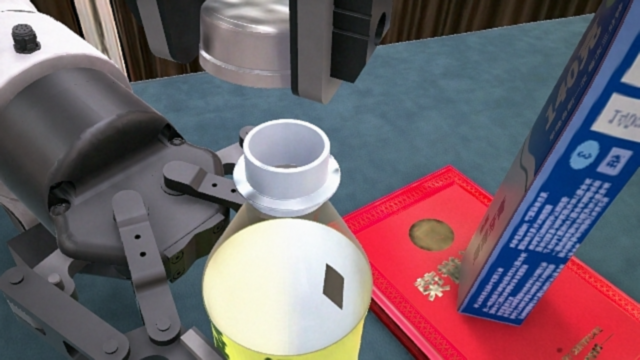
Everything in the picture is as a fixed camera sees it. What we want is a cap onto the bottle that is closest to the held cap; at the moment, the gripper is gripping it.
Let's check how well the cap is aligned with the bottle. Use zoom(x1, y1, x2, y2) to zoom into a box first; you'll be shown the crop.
zoom(100, 0, 440, 340)
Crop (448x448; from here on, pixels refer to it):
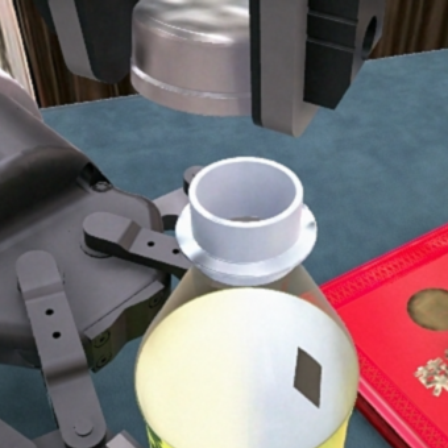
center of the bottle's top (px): [246, 188]
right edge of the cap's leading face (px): [294, 89]
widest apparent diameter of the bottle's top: 115 px
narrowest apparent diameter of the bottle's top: 71 px
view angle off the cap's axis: 68 degrees
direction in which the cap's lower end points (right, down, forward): [-0.11, 0.83, 0.55]
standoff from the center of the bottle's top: 32.2 mm
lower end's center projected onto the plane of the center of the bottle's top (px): [219, 223]
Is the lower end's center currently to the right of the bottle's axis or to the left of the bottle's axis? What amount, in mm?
left, 5.8 mm
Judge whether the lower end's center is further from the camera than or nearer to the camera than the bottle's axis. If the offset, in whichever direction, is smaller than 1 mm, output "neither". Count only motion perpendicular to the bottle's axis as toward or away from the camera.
nearer
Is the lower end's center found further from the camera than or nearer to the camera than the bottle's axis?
nearer
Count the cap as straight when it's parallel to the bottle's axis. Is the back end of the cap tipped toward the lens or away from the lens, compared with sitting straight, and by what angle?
Away from the lens, 8°
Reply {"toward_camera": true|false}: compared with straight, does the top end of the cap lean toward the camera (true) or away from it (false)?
{"toward_camera": false}
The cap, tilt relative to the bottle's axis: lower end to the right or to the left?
left
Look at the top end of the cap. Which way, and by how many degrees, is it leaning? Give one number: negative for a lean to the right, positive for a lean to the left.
-5°
